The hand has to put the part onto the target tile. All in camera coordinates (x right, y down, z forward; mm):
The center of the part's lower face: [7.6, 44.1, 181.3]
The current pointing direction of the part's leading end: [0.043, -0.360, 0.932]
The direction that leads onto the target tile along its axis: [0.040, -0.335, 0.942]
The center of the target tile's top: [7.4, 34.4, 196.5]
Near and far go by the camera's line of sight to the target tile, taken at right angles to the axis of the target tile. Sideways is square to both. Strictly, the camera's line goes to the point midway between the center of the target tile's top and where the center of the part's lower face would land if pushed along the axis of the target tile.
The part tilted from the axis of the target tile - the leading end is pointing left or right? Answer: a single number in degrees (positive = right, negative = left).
0

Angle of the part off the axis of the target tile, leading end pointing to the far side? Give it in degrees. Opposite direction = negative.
-2

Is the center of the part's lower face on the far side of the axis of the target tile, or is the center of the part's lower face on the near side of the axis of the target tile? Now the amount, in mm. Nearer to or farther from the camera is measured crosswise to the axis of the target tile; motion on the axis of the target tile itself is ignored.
Far side, 4.0 mm

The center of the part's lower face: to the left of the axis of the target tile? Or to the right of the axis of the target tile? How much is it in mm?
Right, 0.9 mm
